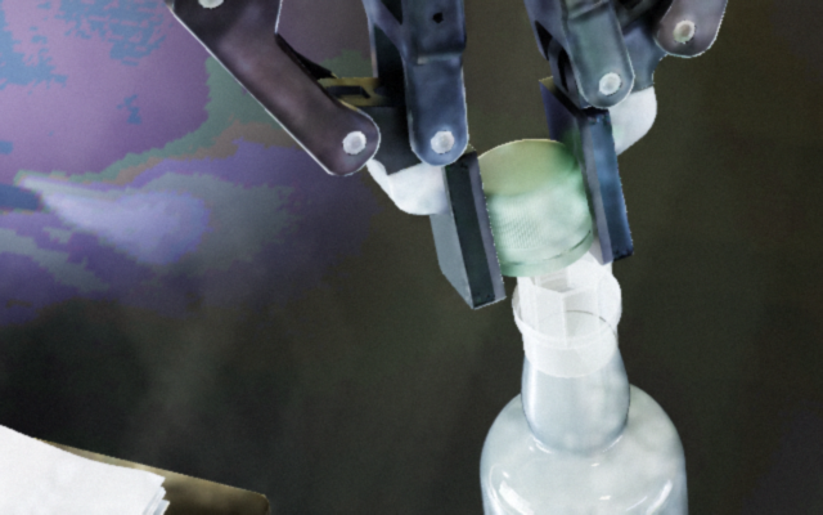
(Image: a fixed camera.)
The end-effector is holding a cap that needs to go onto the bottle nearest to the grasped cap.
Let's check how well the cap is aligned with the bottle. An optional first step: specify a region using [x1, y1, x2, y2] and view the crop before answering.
[410, 120, 660, 370]
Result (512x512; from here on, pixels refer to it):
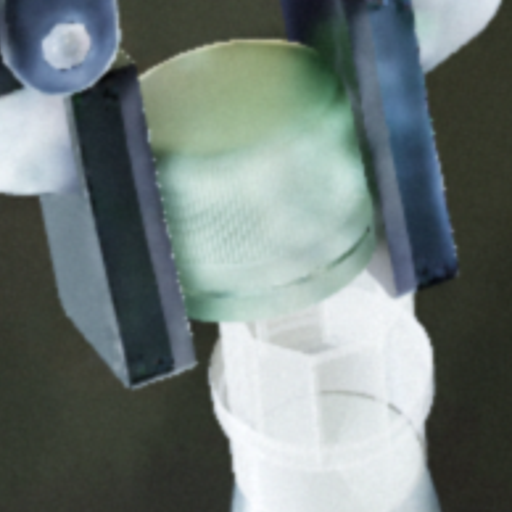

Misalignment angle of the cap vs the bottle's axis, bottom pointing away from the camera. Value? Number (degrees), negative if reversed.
-13

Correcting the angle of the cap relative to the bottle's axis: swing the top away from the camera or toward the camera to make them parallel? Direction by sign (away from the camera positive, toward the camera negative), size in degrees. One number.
-13

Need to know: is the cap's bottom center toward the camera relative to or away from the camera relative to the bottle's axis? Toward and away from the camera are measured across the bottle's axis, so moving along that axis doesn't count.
toward

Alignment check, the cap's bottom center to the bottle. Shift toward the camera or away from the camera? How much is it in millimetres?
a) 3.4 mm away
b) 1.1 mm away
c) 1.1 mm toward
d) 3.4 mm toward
a

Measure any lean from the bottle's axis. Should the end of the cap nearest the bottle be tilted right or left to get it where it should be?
left

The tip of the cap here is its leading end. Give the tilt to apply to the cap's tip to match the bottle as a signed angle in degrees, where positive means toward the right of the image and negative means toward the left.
-5°
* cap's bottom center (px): (260, 258)
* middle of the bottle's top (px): (314, 295)
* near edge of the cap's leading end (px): (263, 321)
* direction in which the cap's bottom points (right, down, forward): [0.20, 0.83, 0.51]
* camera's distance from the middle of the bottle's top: 70.7 cm
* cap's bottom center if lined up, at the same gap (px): (308, 231)
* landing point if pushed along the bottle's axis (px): (267, 323)
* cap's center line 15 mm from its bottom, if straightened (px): (250, 156)
